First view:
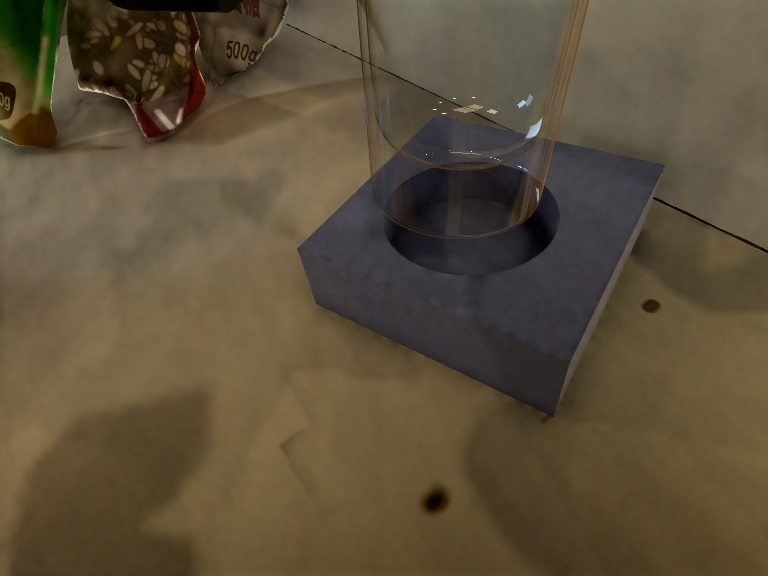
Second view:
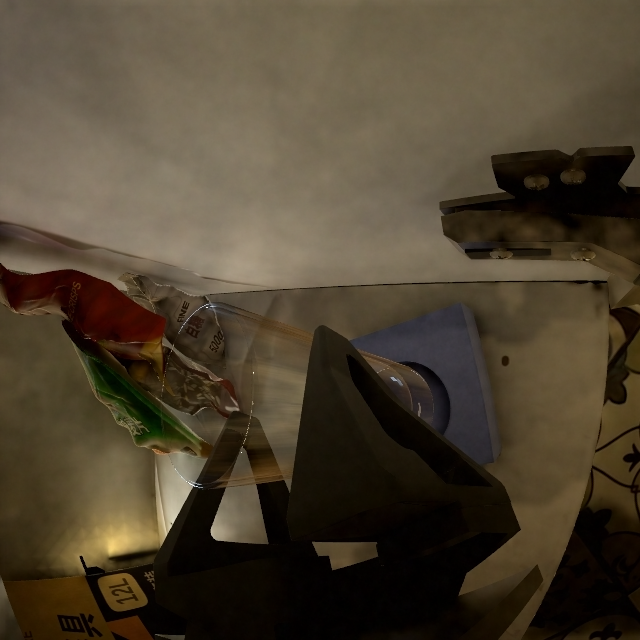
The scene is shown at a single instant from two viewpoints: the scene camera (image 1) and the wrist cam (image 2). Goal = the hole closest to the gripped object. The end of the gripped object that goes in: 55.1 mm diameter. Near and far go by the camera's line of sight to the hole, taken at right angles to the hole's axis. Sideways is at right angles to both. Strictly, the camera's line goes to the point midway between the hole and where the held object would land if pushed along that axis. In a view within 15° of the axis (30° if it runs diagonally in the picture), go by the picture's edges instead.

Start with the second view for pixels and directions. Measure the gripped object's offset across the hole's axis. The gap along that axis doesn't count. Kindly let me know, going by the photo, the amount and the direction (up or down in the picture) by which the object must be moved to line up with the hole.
Down, 1.6 mm

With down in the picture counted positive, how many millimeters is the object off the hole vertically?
-1.6 mm

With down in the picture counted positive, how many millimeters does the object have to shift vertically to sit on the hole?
1.6 mm

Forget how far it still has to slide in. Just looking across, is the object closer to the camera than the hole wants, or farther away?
farther away

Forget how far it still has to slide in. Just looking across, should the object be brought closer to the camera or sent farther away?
closer

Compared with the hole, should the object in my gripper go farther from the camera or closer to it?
It should go closer to the camera.

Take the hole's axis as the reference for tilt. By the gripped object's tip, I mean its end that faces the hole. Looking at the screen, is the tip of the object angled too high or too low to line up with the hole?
Too low

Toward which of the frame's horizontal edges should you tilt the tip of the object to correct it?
Toward the top edge
